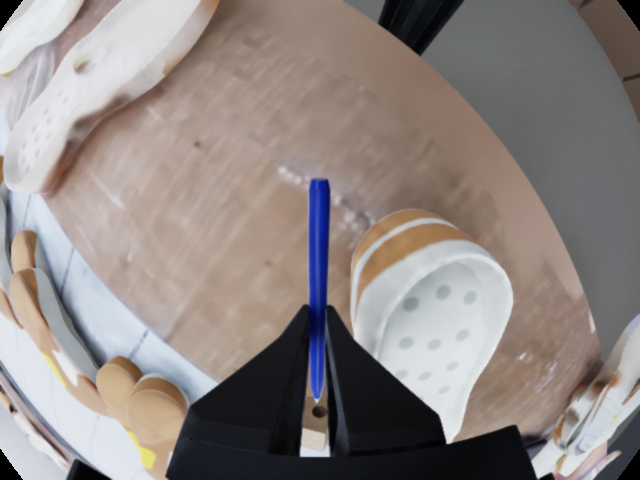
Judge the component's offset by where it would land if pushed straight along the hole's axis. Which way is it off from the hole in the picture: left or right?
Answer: Left
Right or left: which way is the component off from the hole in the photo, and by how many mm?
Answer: Left, 1.8 mm
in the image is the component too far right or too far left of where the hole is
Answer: too far left
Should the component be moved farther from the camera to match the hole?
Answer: Yes
